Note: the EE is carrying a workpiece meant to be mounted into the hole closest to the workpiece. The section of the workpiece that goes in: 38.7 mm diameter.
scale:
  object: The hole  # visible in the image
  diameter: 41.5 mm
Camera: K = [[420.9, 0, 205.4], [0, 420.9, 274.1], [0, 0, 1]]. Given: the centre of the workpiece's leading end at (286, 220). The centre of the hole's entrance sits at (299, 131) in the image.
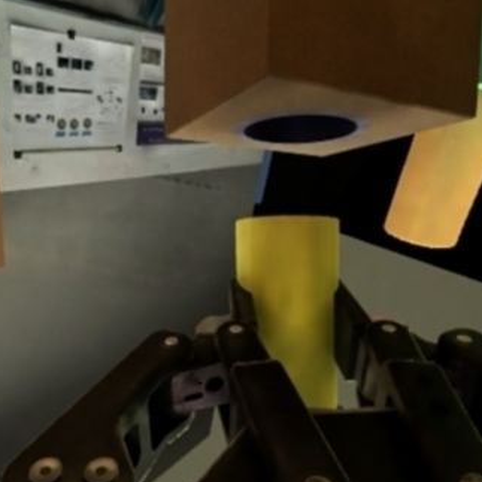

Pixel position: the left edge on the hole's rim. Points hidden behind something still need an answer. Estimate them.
(242, 133)

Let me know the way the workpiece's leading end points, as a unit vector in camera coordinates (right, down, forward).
[0.00, -1.00, -0.04]

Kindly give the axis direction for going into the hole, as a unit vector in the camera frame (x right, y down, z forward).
[0.01, -1.00, -0.09]

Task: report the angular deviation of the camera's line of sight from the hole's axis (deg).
76°

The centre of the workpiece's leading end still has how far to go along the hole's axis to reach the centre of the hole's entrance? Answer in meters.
0.0327 m

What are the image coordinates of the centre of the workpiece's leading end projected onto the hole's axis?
(296, 220)

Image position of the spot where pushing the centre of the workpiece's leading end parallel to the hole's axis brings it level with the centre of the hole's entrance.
(288, 131)

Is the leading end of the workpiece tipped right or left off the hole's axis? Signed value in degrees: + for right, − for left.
-1

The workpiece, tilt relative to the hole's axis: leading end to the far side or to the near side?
far side

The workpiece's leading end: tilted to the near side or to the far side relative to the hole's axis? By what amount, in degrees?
far side, 3°
